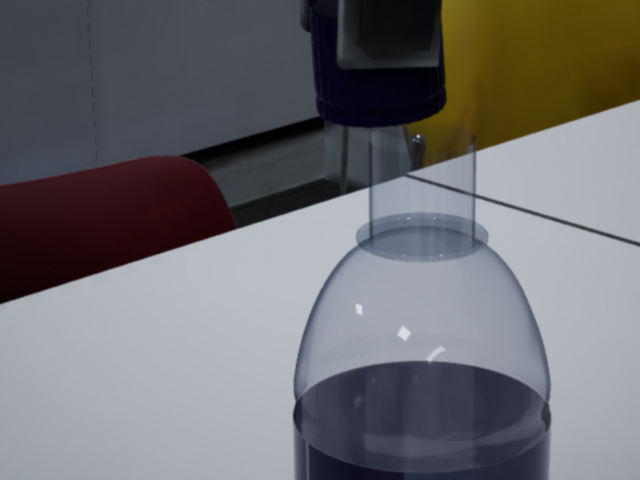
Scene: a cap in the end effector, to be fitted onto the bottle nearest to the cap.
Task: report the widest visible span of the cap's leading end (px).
130 px
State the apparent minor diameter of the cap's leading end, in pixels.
41 px
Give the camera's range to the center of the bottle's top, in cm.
41.8 cm
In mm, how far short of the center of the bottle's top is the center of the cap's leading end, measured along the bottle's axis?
30.5 mm
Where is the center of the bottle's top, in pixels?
[422, 233]
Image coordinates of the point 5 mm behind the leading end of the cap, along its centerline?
[380, 87]
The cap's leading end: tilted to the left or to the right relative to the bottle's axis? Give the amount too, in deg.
Right, 4°
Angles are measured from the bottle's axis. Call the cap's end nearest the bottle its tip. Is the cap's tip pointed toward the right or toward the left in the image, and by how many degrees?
Toward the right, 4°
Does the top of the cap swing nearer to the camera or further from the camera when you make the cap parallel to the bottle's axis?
Further
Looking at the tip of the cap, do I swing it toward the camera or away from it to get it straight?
Toward
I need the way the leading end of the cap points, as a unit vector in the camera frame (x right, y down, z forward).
[0.08, 0.92, 0.38]
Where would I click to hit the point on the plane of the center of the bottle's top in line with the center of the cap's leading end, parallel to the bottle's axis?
[382, 232]
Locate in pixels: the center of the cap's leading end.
[381, 107]
